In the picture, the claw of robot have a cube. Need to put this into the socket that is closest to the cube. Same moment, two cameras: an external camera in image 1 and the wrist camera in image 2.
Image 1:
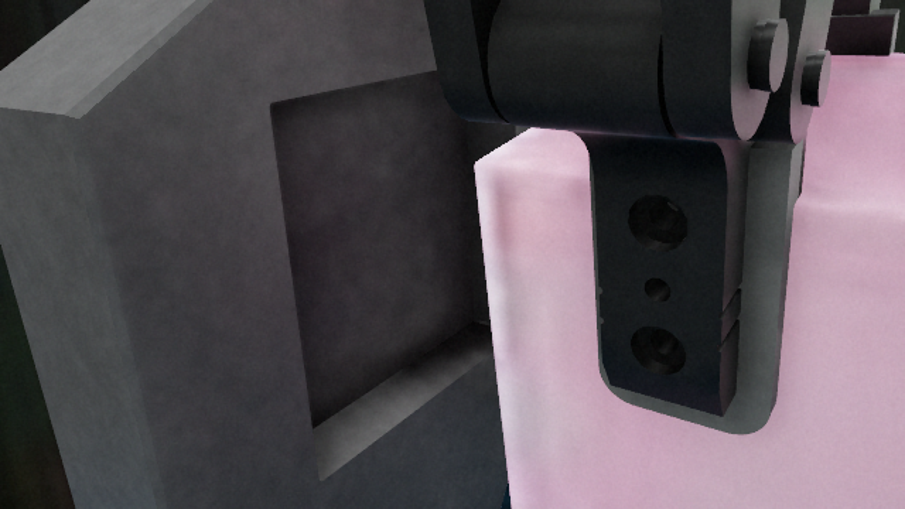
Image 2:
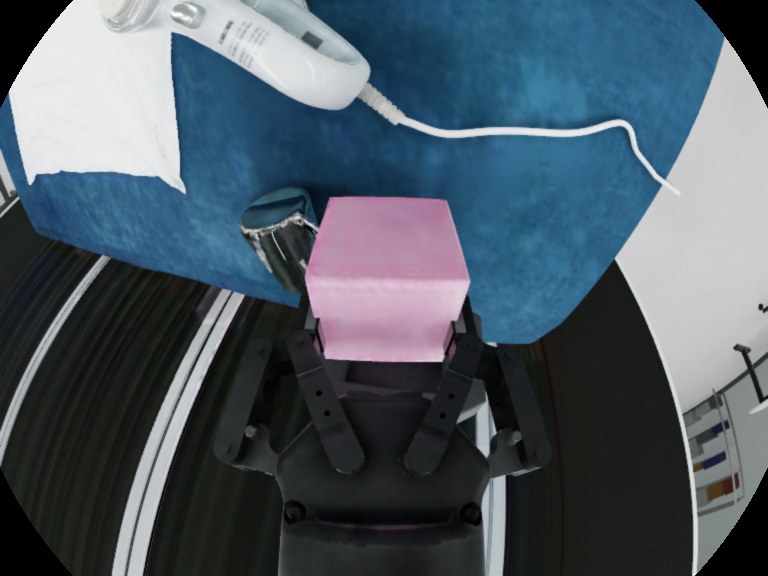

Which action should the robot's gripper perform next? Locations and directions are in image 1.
Turn the cube 7.2° clockwise, as seen from its rear end. Shift the cube 2 mm toward the bottom of the picture and 12 mm toward the viewer. Then push it straight in.
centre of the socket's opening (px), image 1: (426, 248)
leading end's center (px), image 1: (590, 269)
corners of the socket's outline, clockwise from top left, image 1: (268, 102), (514, 54), (519, 332), (319, 483)
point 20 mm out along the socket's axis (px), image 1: (510, 265)
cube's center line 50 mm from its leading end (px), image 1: (887, 329)
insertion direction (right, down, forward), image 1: [-0.81, -0.17, 0.56]
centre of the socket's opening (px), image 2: (398, 346)
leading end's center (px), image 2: (384, 316)
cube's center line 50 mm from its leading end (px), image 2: (387, 258)
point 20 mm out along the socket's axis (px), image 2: (400, 330)
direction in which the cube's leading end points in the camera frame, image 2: [-0.03, 0.68, 0.73]
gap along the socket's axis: 31 mm
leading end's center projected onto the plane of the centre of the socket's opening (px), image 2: (383, 341)
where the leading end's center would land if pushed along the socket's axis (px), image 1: (459, 243)
